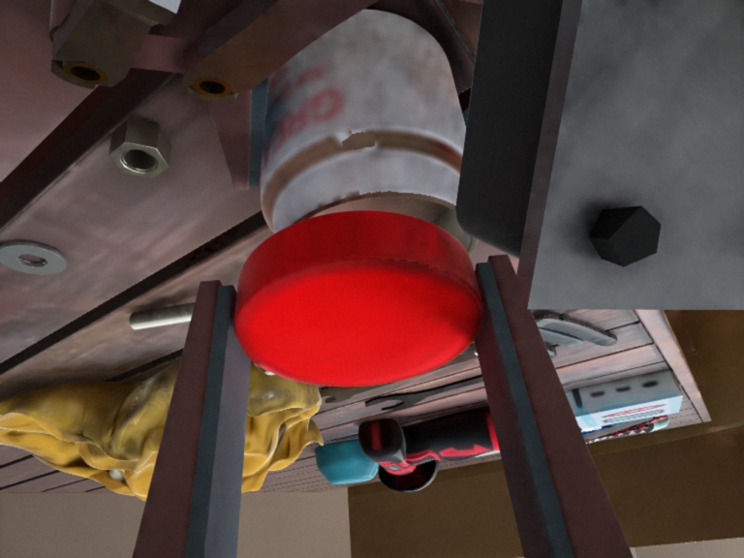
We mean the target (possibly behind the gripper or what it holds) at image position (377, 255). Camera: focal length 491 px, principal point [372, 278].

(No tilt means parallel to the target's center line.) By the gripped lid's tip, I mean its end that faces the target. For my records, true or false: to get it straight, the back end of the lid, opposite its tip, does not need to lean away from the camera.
False
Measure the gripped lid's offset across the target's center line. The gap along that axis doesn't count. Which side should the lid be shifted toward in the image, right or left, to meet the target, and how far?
Right, 5.9 mm
